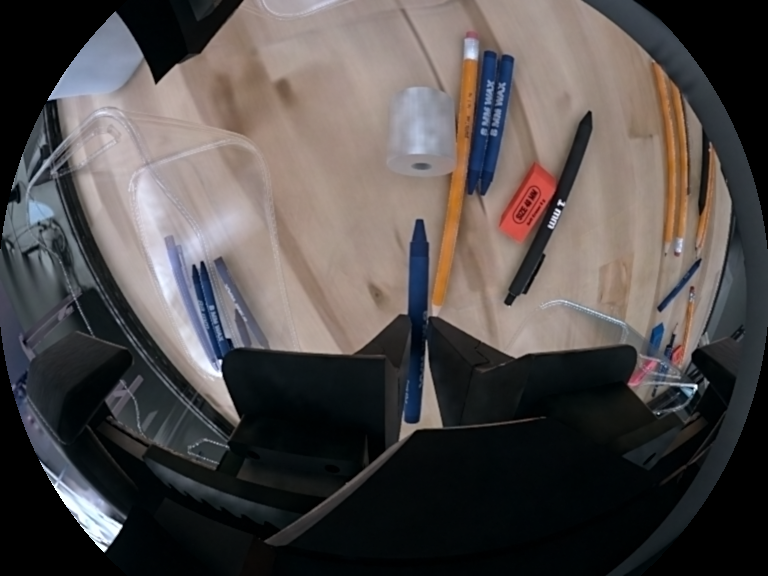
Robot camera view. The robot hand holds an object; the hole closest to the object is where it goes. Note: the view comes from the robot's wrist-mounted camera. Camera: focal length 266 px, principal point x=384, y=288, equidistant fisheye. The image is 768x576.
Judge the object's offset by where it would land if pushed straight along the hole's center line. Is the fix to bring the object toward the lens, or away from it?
Away from the lens, 2.0 mm.
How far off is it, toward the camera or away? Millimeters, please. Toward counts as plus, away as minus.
+2.0 mm
